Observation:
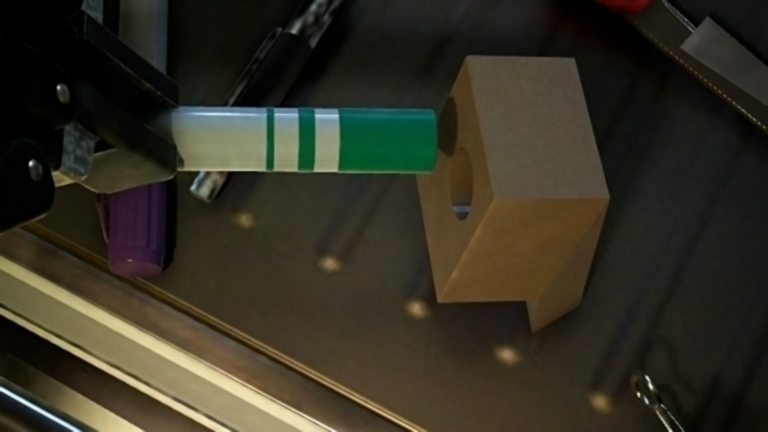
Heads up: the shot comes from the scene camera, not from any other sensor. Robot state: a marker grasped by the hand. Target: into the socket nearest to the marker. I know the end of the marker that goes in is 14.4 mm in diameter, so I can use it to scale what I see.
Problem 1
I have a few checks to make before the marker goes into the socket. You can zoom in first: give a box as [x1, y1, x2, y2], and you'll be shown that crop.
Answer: [200, 0, 590, 390]
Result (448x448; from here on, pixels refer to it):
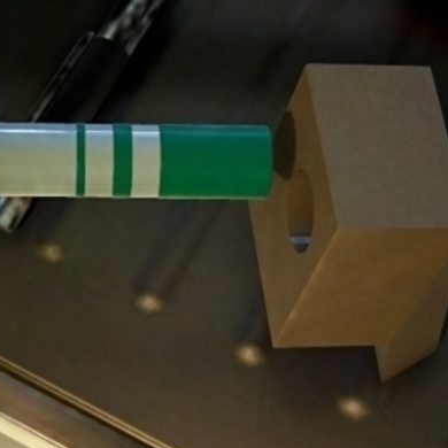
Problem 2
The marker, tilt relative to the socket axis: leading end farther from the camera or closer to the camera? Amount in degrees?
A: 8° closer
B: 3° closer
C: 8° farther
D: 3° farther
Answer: A
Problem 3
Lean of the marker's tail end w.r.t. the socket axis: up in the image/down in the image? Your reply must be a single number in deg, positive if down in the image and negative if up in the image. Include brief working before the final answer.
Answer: Leading end at [267, 162]
50 mm back along its center line: [12, 159]
If it were straight, that would be at [14, 161]
The difference has a component of 2.3 px up in the image
At about 5.22 px/mm, that's 2.3 / 5.22 = 0.4 mm
Its tail end leans asin(0.4 / 50) = 0° that way
Answer: 0
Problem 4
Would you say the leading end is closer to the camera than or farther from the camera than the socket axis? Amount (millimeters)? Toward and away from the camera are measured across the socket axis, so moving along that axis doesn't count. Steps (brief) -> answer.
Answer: Leading end at [267, 162], socket at [300, 211]
Gap along the axis ≈ 7.8 mm
Pushed straight in, it lands at [304, 162]
Its miss has a component of 4.2 px closer to the camera
Scale that way ≈ 1.55 px/mm
Offset = 4.2 / 1.55 = 2.7 mm
Answer: 2.7 mm closer
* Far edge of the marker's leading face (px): [262, 163]
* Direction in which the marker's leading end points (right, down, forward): [0.99, 0.01, 0.11]
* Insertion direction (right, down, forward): [0.97, -0.01, 0.25]
